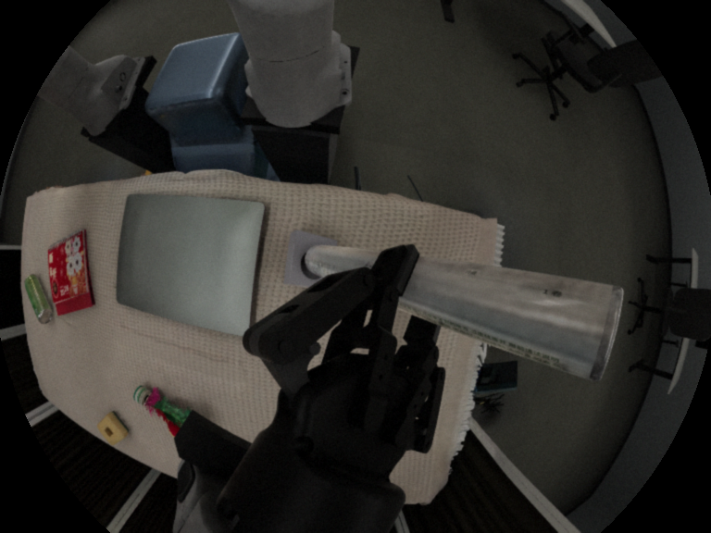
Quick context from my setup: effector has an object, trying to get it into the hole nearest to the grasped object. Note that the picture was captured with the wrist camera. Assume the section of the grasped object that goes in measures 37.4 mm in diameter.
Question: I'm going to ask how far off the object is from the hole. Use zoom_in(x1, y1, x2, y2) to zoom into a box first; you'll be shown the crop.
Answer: zoom_in(280, 180, 390, 290)
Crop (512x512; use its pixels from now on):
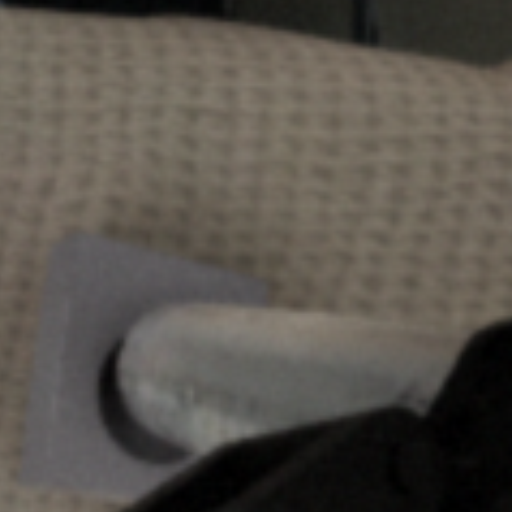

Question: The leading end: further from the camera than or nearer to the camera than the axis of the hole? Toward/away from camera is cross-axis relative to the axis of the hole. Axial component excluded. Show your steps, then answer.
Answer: Leading end at [179, 369], hole at [160, 396]
Gap along the axis ≈ 8.4 mm
Pushed straight in, it lands at [165, 374]
Its miss has a component of 11.4 px further from the camera
Scale that way ≈ 3.16 px/mm
Offset = 11.4 / 3.16 = 3.6 mm
Final answer: Further

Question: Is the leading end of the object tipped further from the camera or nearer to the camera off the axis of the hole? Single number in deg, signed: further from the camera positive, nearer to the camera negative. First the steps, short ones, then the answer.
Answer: Leading end at [179, 369]
50 mm back along its center line: [253, 389]
If it were straight, that would be at [274, 341]
The difference has a component of 29.0 px nearer to the camera
At about 3.56 px/mm, that's 29.0 / 3.56 = 8.1 mm
Its back end leans asin(8.1 / 50) = 9° that way, so its leading end points further from the camera
Final answer: 9

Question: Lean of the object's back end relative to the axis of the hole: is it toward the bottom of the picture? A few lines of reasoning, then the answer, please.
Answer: Leading end at [179, 369]
50 mm back along its center line: [253, 389]
If it were straight, that would be at [274, 341]
The difference has a component of 40.8 px toward the bottom of the picture
At about 4.24 px/mm, that's 40.8 / 4.24 = 9.6 mm
Its back end leans asin(9.6 / 50) = 11° that way, so its leading end points toward the top of the picture
Final answer: Yes

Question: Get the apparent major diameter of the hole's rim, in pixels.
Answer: 138 px

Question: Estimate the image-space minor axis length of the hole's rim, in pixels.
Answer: 121 px

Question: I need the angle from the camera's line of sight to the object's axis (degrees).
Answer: 21°

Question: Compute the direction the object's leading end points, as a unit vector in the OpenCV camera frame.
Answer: [-0.49, -0.12, 0.87]

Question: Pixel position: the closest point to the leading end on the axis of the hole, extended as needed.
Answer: [173, 392]
